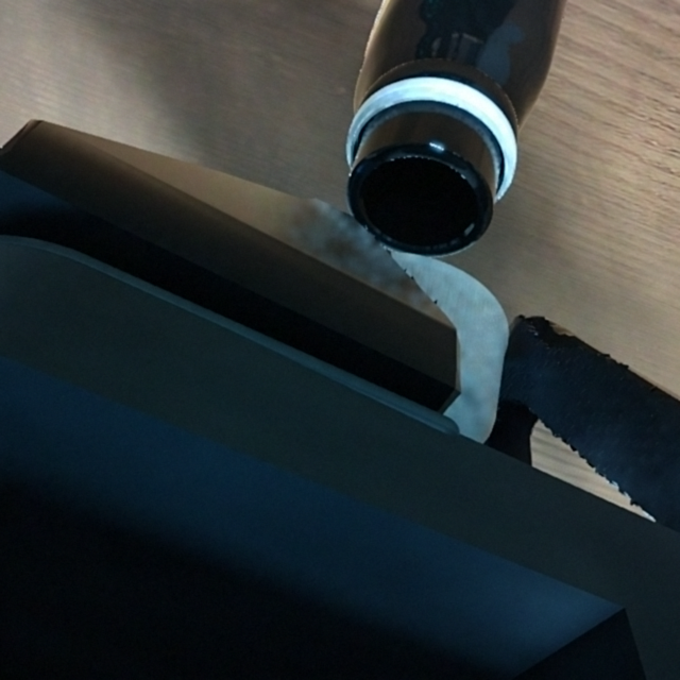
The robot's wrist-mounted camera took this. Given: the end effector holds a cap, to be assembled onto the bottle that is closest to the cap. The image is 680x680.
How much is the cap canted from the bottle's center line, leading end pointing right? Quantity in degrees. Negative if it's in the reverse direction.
1
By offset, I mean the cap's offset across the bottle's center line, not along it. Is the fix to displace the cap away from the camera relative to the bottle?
No
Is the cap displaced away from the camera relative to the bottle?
Yes
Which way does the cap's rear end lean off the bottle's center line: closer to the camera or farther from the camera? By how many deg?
0°
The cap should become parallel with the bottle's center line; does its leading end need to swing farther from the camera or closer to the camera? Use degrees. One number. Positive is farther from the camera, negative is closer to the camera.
0
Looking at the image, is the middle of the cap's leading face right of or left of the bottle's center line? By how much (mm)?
2.1 mm right
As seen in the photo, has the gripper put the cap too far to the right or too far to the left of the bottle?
It has put it too far to the right.
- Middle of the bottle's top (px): x=417, y=206
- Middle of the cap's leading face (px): x=405, y=324
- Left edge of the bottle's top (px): x=344, y=191
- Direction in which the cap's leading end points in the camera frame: [0.23, -0.77, 0.60]
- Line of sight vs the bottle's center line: 42°
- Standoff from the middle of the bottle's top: 23.2 mm
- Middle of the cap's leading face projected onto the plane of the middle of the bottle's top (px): x=428, y=217
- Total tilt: 1°
